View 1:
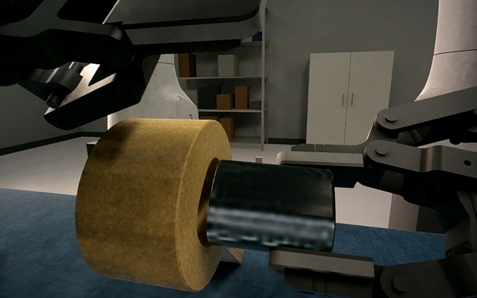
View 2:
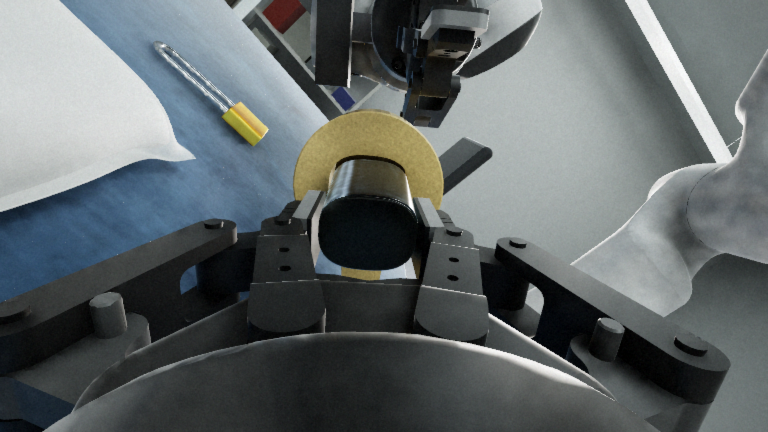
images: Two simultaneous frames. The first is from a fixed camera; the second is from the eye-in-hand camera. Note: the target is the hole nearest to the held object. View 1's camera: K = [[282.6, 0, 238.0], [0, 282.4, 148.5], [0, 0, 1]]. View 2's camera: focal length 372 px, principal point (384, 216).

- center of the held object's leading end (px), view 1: (217, 201)
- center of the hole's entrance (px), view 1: (212, 201)
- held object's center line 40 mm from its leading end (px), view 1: (305, 211)
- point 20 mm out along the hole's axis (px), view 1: (255, 205)
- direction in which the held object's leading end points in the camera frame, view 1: [-0.99, -0.08, 0.14]
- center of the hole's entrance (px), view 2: (368, 189)
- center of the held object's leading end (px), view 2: (369, 190)
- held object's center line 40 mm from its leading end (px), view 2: (368, 224)
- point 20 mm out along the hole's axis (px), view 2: (367, 200)
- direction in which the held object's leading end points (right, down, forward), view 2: [-0.03, -0.40, 0.92]
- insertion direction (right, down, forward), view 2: [-0.02, -0.31, 0.95]
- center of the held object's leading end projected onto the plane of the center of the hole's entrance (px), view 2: (369, 190)
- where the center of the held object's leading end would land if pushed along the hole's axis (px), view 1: (213, 201)
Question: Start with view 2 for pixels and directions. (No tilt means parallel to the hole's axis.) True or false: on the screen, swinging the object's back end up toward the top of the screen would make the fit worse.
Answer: False
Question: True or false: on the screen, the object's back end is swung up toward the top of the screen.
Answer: False
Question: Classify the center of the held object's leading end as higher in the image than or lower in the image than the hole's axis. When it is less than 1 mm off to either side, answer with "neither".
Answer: neither
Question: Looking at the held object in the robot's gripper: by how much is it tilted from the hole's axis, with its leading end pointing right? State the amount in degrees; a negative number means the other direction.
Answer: -1
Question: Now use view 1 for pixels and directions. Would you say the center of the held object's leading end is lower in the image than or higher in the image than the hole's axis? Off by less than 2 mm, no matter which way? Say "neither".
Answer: neither
